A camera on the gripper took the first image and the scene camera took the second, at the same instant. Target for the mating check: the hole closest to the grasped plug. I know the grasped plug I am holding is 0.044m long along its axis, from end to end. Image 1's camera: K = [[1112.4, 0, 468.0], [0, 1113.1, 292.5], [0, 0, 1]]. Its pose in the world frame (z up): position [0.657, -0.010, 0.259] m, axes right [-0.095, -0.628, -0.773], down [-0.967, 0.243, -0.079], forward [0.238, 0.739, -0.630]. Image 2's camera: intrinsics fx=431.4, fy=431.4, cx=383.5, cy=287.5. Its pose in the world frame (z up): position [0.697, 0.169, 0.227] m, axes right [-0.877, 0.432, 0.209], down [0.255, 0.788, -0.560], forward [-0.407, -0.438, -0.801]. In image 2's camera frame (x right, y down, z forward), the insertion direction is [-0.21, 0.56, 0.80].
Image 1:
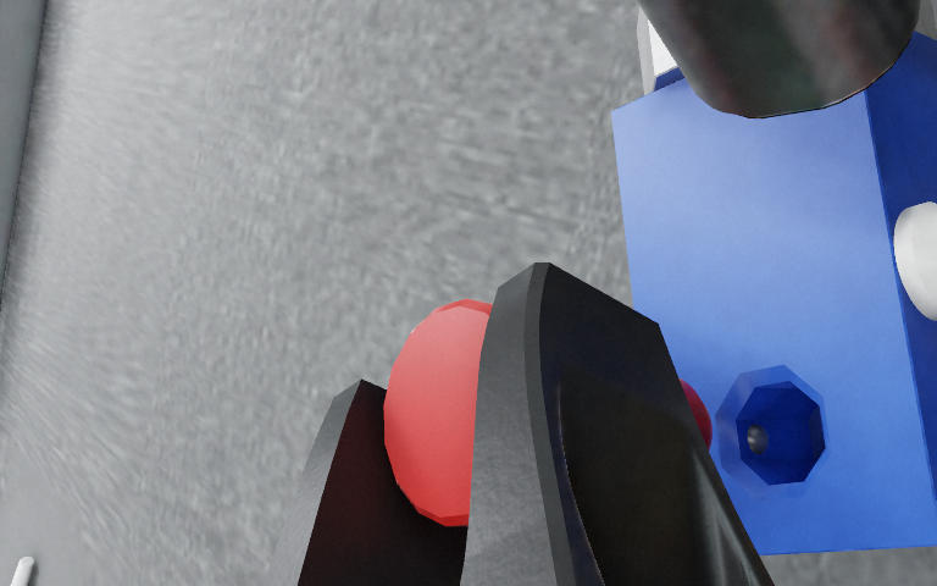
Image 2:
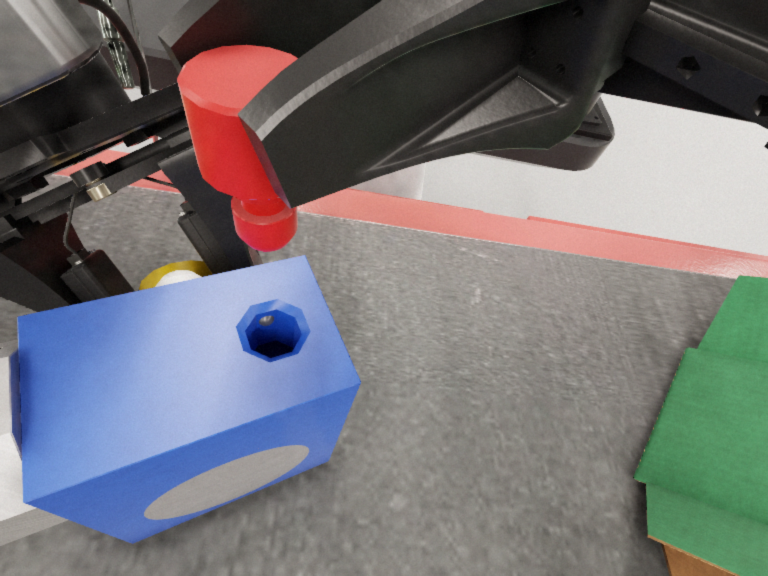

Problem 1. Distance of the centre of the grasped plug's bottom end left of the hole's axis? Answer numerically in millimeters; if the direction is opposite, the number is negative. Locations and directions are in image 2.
1.6
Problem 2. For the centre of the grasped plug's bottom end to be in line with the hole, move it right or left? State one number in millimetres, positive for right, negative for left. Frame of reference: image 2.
1.6
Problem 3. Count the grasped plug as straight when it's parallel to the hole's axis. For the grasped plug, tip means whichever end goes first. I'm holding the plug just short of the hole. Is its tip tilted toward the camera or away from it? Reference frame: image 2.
Toward the camera.
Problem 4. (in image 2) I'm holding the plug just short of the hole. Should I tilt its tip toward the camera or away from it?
Away from the camera.
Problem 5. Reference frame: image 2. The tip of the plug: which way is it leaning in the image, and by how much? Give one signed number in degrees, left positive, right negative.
-4°
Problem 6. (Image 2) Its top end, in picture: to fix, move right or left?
right
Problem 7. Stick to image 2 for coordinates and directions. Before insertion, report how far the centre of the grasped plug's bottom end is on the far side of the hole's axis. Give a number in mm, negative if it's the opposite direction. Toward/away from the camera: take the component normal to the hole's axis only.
9.4
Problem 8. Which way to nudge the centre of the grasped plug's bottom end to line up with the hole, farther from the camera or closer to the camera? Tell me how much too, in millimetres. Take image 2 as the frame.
9.4 mm closer
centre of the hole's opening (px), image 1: (771, 433)
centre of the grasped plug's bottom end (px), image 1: (677, 432)
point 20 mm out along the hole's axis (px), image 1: (694, 433)
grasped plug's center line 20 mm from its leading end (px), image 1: (585, 423)
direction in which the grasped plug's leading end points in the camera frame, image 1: [0.73, 0.14, 0.67]
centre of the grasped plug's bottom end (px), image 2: (268, 235)
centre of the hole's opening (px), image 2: (273, 329)
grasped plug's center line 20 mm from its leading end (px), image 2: (261, 175)
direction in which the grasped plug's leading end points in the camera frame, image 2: [-0.13, 0.61, 0.78]
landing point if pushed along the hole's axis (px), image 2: (268, 304)
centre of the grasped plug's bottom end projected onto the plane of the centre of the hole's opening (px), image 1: (820, 432)
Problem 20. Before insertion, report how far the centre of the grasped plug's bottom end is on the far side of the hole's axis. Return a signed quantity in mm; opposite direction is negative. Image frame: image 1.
-9.5
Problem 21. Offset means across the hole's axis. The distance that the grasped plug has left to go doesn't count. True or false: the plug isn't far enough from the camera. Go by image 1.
True
